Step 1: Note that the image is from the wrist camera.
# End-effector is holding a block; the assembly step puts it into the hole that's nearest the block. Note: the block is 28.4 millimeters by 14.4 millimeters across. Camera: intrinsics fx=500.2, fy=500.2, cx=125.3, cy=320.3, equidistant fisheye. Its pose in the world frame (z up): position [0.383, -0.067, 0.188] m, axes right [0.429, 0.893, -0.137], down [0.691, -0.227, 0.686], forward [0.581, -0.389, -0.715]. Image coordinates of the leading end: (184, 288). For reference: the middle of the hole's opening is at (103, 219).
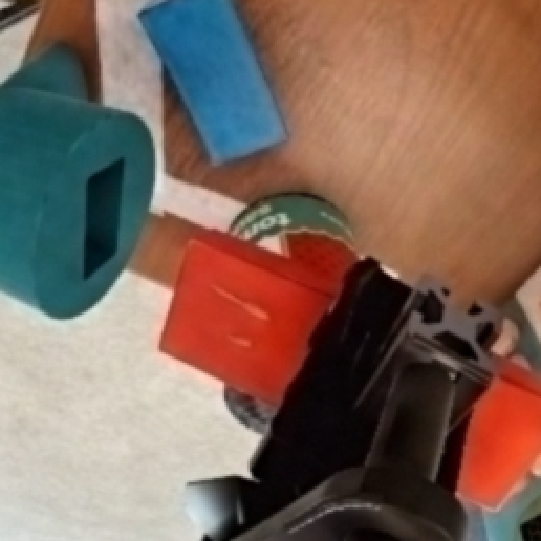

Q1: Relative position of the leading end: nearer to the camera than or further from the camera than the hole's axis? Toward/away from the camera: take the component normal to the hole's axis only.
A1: Nearer
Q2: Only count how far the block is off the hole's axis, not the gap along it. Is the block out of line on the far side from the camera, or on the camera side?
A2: On the camera side, 6 mm.
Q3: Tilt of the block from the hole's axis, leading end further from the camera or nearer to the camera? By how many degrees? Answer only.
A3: 2 degrees further
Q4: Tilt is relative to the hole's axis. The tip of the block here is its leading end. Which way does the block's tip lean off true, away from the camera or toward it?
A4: Away
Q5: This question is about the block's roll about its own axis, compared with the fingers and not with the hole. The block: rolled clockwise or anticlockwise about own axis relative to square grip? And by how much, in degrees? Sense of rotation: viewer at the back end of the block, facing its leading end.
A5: 26 degrees clockwise
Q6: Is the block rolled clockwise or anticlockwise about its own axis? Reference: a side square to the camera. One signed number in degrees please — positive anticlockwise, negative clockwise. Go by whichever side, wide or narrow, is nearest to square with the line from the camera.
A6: +22
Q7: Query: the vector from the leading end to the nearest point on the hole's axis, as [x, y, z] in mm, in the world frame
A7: [0.0, 4.5, -9.1]
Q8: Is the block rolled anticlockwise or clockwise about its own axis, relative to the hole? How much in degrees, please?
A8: 17 degrees clockwise
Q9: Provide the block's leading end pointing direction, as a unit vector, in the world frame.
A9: [-0.42, -0.80, -0.42]
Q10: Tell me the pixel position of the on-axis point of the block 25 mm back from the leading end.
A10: (284, 332)
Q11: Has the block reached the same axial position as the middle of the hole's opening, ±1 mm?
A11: No
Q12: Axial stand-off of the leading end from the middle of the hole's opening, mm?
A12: 29 mm
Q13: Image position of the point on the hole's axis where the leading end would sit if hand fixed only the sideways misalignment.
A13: (203, 259)
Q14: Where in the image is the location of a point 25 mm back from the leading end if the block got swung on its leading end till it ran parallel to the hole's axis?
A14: (284, 332)
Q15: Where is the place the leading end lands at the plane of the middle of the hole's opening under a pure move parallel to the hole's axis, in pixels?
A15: (81, 244)
